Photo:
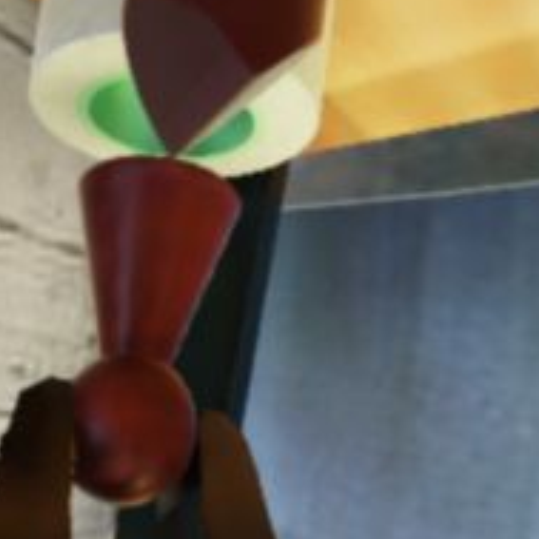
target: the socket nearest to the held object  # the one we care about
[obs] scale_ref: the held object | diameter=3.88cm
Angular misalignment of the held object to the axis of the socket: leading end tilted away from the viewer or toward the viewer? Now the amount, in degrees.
7.7° away

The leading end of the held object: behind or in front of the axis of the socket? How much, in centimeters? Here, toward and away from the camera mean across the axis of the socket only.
0.43 cm in front

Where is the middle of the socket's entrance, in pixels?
[170, 121]

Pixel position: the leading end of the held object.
[158, 197]

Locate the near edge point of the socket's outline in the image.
[176, 77]

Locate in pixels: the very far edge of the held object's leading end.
[154, 232]

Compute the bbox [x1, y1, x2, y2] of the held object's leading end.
[78, 152, 240, 233]

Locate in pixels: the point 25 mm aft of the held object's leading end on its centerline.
[144, 296]

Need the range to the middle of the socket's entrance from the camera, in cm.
17.0 cm

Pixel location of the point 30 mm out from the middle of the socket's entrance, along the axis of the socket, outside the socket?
[153, 239]

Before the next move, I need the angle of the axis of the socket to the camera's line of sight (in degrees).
63.9

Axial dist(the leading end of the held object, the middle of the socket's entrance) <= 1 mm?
no

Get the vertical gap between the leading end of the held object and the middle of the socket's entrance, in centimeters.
2.12

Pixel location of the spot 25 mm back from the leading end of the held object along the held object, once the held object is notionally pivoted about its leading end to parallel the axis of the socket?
[144, 300]

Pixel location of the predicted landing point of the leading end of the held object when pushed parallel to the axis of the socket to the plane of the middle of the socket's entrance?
[170, 113]

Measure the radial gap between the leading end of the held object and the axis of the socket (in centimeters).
0.43
